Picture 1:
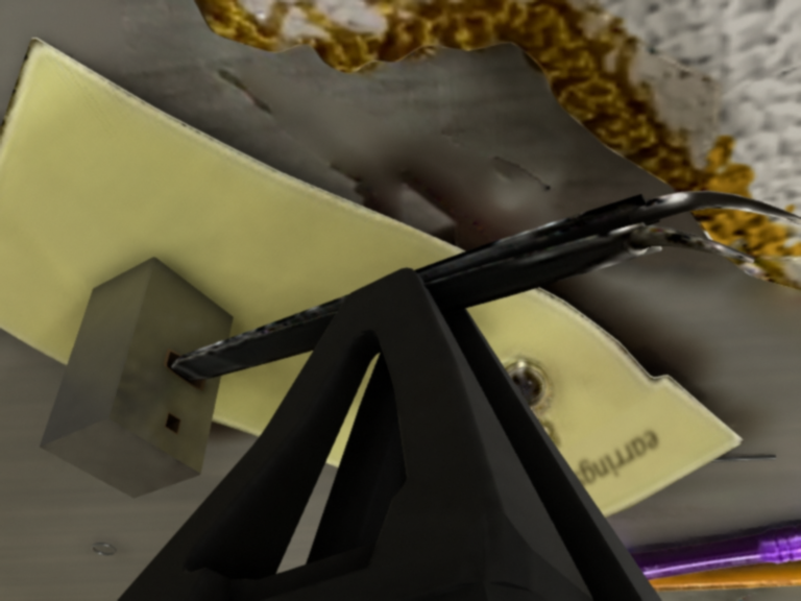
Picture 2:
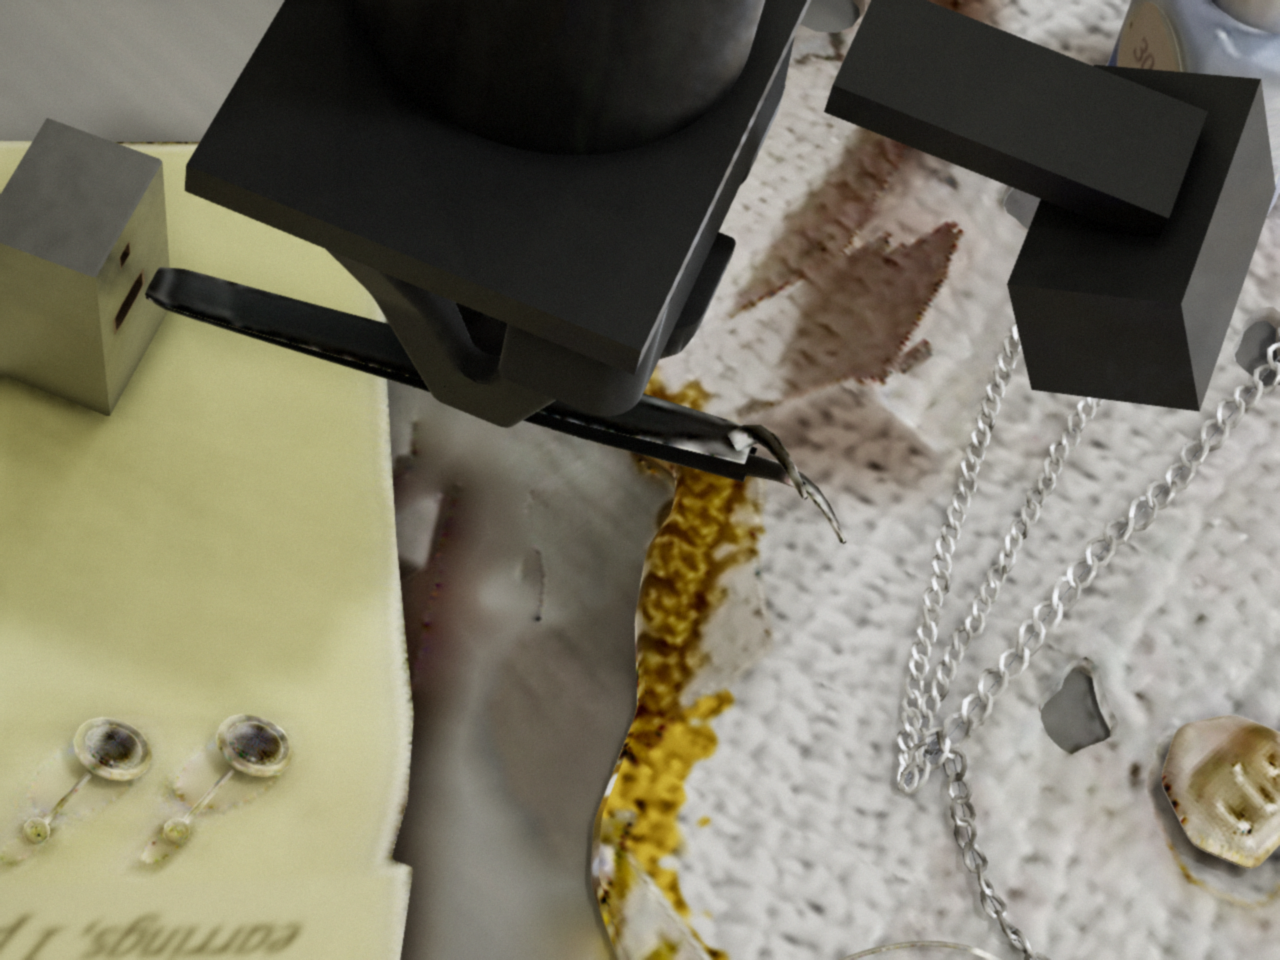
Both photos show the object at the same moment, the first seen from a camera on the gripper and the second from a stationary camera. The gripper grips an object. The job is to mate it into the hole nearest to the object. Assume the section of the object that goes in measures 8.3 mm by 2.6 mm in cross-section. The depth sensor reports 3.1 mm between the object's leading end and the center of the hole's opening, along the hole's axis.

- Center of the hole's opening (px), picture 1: (185, 370)
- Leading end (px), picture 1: (182, 371)
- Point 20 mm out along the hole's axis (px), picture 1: (252, 341)
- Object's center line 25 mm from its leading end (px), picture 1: (265, 345)
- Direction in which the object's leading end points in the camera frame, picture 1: [-0.80, 0.25, 0.55]
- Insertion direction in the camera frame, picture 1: [-0.81, 0.34, 0.47]
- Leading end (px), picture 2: (152, 282)
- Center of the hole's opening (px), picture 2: (129, 301)
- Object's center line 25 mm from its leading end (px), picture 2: (287, 322)
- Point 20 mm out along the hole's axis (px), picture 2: (236, 341)
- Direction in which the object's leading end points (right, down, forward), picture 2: [-0.94, -0.28, 0.21]
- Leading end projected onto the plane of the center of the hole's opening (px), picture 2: (136, 276)
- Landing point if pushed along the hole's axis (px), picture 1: (172, 375)
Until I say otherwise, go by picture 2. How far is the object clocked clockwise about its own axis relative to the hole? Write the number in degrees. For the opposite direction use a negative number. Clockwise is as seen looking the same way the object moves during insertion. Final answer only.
-1.1
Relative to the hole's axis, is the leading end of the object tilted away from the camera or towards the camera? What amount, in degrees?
5.7 deg away
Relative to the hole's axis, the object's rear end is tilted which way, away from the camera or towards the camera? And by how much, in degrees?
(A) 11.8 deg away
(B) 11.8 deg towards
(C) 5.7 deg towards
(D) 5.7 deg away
C
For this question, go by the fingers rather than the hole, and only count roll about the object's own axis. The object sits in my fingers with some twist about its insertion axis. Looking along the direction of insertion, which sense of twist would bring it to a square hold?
Clockwise
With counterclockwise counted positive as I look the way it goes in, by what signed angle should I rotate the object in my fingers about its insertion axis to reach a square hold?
-3.1°
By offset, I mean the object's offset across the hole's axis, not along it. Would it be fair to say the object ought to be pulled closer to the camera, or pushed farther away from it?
pushed
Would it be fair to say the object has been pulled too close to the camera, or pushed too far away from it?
pulled
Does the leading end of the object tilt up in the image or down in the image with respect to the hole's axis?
Down
